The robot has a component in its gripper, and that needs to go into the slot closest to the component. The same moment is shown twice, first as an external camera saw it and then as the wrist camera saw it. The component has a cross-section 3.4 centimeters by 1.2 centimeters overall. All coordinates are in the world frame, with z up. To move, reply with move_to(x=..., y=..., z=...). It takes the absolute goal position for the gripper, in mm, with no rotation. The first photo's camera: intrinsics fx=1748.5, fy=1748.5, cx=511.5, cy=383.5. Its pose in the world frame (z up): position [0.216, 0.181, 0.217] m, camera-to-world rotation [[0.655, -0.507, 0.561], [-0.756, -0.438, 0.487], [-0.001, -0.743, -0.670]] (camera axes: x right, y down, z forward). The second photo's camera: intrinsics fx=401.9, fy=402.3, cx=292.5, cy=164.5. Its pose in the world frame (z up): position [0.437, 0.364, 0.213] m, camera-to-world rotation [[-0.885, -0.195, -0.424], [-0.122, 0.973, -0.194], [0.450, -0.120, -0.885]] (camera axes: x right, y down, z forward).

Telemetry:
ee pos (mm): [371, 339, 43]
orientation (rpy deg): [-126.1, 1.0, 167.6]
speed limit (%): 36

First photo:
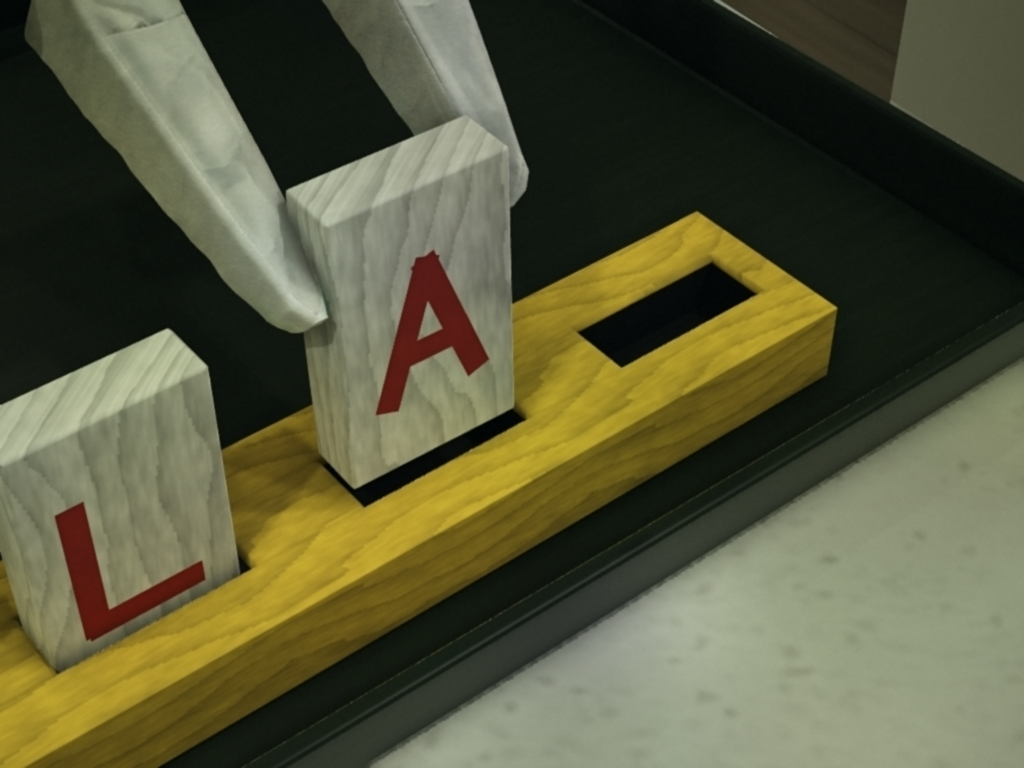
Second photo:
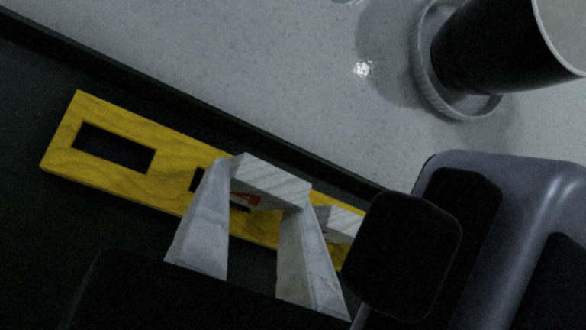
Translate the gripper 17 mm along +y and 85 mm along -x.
move_to(x=286, y=356, z=43)
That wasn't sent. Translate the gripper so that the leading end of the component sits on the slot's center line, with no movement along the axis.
move_to(x=374, y=340, z=43)
